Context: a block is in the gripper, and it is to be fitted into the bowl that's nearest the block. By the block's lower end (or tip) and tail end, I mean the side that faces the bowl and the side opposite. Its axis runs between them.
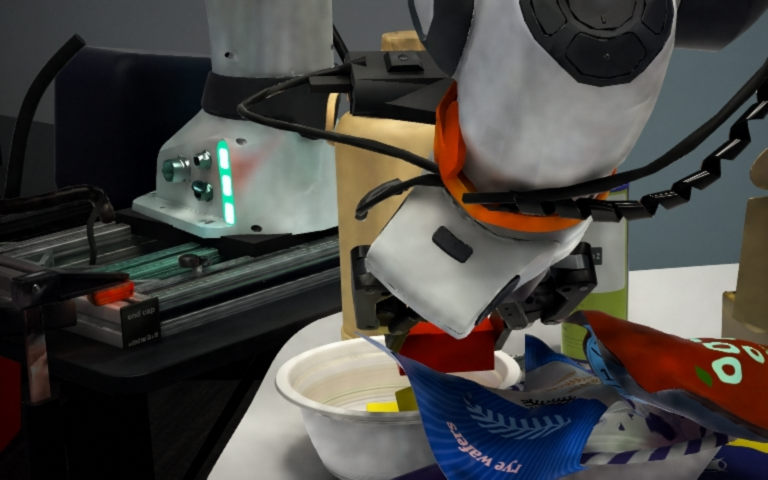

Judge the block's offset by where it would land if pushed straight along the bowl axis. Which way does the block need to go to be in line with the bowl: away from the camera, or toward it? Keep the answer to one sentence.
It needs to go away from the camera.
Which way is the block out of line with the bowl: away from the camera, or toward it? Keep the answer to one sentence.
It is out of line toward the camera.
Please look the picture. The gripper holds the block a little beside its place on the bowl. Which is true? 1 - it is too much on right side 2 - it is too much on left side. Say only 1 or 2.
1
